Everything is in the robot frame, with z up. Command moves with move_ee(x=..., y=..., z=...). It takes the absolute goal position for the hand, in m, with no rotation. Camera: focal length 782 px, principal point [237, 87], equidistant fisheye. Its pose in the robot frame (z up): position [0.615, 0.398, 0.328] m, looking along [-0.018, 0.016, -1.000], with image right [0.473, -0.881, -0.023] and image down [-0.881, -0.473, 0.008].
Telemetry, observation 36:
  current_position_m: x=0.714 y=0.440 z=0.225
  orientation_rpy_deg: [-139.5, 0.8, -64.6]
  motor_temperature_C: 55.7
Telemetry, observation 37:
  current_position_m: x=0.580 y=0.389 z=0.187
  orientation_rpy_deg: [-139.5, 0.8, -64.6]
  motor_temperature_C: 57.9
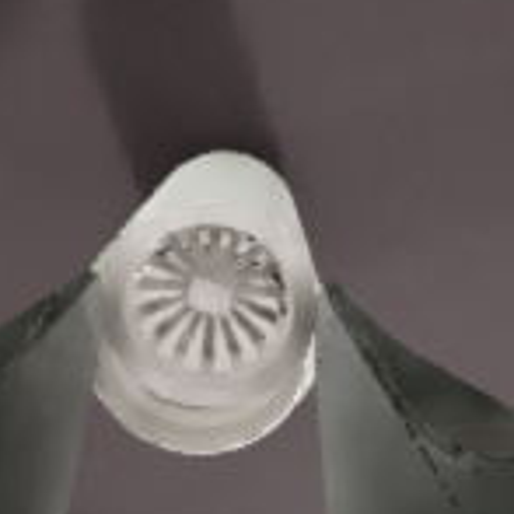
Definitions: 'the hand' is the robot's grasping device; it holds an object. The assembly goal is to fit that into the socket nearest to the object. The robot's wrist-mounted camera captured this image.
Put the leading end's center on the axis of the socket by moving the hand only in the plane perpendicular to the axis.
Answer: move_ee(x=0.564, y=0.385, z=0.187)
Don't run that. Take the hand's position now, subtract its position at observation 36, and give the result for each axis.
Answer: x=-0.134 y=-0.051 z=-0.038
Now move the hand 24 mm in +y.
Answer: move_ee(x=0.580, y=0.413, z=0.187)
